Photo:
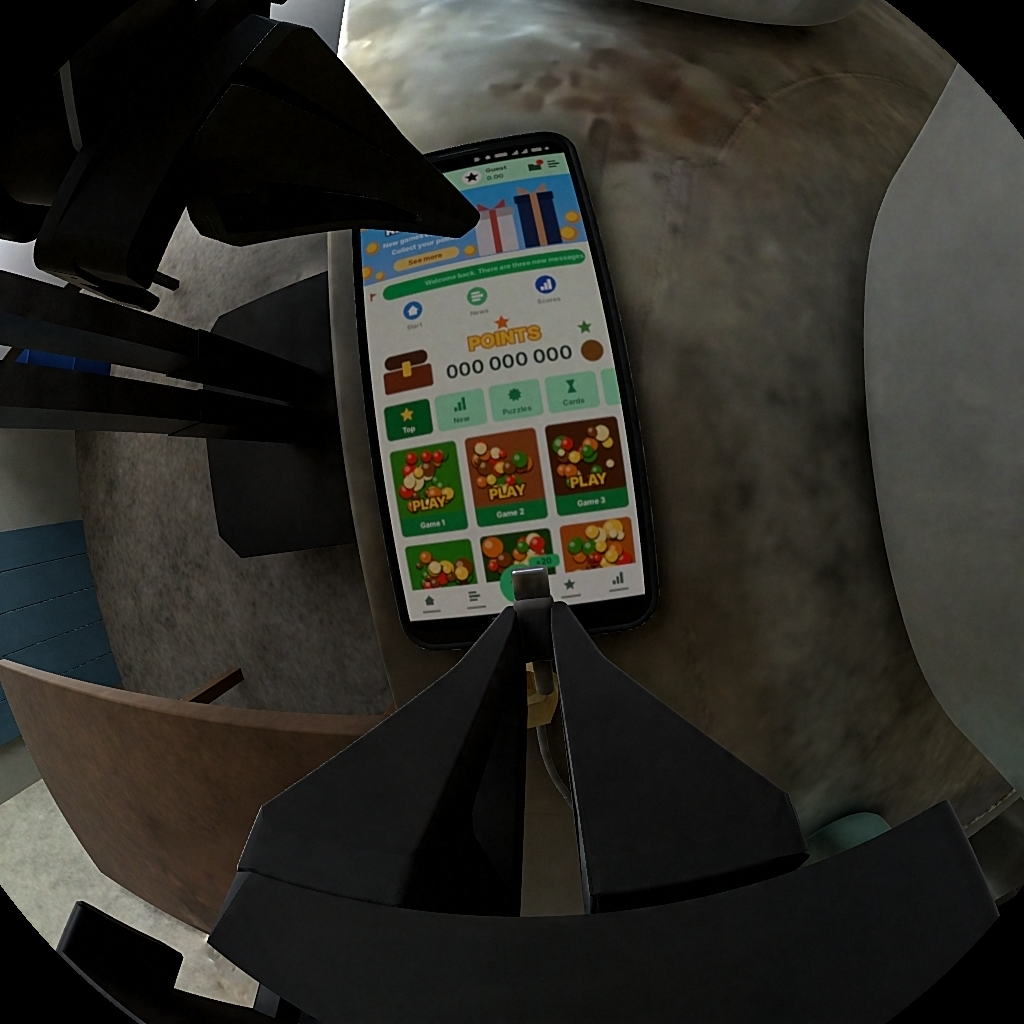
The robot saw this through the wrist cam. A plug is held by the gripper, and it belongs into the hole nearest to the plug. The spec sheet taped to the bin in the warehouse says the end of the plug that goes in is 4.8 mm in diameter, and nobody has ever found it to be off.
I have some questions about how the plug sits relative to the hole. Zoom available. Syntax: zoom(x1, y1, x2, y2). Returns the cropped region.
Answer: zoom(460, 580, 630, 750)
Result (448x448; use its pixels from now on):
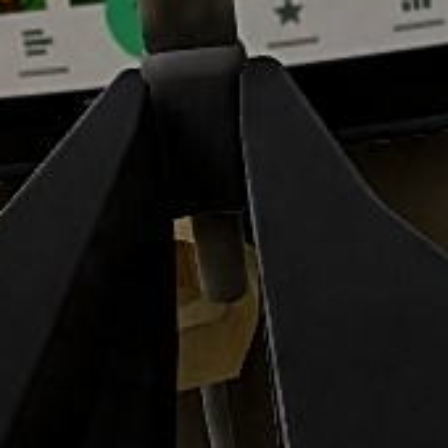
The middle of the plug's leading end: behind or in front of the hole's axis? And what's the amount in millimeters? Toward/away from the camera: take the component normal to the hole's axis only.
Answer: 4.7 mm in front
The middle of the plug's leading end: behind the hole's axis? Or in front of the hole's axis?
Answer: in front
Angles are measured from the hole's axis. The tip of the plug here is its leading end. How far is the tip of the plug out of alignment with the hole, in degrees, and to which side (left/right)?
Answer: 5 degrees, left
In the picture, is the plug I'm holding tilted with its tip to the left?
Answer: Yes
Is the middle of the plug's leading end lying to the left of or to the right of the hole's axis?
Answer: right
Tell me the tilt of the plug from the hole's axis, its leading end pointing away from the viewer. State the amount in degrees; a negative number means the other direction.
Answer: -14
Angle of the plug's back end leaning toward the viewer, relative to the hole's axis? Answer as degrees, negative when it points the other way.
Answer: -14
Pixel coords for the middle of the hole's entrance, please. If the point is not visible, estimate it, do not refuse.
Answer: (171, 274)
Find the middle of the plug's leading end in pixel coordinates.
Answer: (225, 287)
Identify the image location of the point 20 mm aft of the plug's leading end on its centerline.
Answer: (203, 131)
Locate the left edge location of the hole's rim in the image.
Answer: (131, 284)
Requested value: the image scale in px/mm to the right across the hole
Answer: 9.7
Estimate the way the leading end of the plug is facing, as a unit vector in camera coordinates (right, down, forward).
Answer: [0.14, 0.92, 0.37]
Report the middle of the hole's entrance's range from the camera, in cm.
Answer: 12.1 cm
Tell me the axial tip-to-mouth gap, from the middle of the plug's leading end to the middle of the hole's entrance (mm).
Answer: 2.2
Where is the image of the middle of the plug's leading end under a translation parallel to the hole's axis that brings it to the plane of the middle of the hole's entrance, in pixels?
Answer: (228, 297)
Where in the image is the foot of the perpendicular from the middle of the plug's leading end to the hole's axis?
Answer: (168, 263)
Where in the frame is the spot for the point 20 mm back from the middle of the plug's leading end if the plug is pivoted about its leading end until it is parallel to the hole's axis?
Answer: (196, 173)
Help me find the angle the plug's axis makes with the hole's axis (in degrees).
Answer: 15
